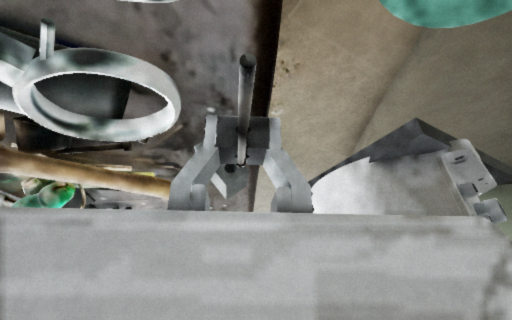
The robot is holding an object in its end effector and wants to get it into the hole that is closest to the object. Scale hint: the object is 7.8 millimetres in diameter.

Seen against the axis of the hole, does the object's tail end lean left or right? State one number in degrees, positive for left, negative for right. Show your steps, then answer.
Leading end at [240, 162]
50 mm back along its center line: [241, 143]
If it were straight, that would be at [243, 118]
The difference has a component of 0.6 px left
At about 1.82 px/mm, that's 0.6 / 1.82 = 0.3 mm
Its tail end leans asin(0.3 / 50) = 0° that way
Answer: 0

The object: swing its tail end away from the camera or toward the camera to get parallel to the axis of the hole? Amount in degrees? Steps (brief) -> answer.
Leading end at [240, 162]
50 mm back along its center line: [241, 143]
If it were straight, that would be at [243, 118]
The difference has a component of 22.5 px toward the camera
At about 1.49 px/mm, that's 22.5 / 1.49 = 15.1 mm
Its tail end leans asin(15.1 / 50) = 18° that way, so its leading end points away from the camera
Answer: 18° away

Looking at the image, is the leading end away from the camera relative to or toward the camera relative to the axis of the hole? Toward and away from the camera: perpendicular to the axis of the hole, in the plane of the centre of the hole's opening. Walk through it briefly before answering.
Leading end at [240, 162], hole at [230, 167]
Gap along the axis ≈ 2.1 mm
Pushed straight in, it lands at [240, 163]
Its miss has a component of 4.2 px away from the camera
Scale that way ≈ 1.24 px/mm
Offset = 4.2 / 1.24 = 3.4 mm
Answer: away

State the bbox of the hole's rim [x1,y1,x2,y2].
[224, 162, 236, 173]

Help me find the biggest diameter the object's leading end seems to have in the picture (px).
11

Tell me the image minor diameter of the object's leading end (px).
11

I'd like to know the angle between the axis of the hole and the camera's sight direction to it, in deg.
28

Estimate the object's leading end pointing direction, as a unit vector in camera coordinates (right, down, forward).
[-0.07, 0.21, 0.98]

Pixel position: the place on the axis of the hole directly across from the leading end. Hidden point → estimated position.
[230, 166]
